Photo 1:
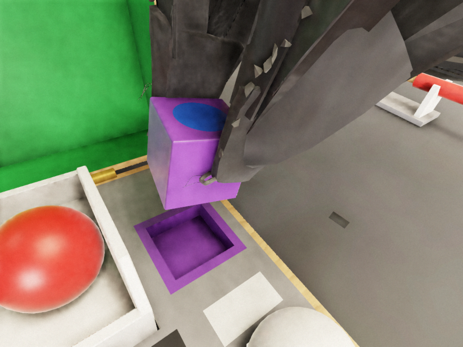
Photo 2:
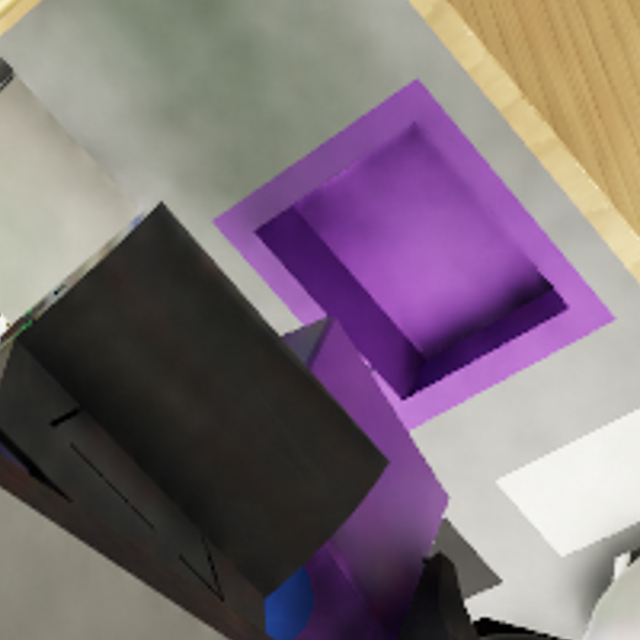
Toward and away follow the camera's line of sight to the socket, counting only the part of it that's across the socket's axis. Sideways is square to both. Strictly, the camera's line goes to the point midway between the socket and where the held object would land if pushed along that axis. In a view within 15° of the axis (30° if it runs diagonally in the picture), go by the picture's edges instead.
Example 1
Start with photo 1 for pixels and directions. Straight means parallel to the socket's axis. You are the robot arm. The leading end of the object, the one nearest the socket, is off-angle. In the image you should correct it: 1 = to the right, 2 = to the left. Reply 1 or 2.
1
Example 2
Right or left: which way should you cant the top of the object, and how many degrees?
Left, 8 degrees
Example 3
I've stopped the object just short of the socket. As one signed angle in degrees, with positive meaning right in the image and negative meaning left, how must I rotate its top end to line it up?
-8°
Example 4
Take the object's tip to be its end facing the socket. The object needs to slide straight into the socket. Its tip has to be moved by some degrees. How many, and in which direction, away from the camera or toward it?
3 degrees, away from the camera.
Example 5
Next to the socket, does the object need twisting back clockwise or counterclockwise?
counterclockwise
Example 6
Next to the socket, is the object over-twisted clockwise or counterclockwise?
clockwise
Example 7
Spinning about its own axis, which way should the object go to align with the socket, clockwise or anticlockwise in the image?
It should go anticlockwise.
